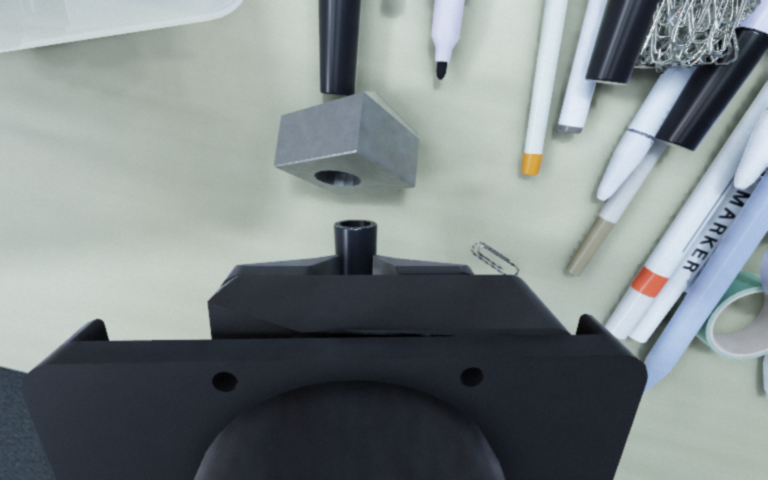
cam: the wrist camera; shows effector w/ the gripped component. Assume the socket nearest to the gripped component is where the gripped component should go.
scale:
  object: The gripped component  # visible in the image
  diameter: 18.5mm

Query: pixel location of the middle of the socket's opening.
(337, 178)
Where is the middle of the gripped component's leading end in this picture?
(355, 223)
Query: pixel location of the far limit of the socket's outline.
(337, 185)
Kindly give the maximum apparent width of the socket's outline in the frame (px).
47 px
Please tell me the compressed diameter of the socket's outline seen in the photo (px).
14 px
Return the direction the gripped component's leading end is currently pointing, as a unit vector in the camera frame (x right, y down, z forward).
[0.00, -0.97, -0.25]
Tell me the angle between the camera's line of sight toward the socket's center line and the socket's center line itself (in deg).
72°
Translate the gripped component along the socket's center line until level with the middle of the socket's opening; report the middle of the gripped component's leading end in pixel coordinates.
(359, 184)
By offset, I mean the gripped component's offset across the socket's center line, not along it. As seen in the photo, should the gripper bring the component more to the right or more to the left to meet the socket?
It should bring it more to the left.
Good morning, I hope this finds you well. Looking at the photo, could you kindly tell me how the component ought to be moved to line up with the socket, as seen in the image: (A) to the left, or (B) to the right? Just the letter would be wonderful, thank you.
A
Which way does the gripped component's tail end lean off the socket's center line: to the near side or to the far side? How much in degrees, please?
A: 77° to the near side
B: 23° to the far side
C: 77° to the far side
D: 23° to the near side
B
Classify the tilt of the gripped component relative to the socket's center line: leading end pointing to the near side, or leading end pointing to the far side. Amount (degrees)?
Near side, 23°
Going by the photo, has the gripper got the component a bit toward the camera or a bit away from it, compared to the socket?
A bit away from the camera, 4.0 mm.
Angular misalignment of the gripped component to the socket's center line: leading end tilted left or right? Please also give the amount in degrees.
Left, 8°
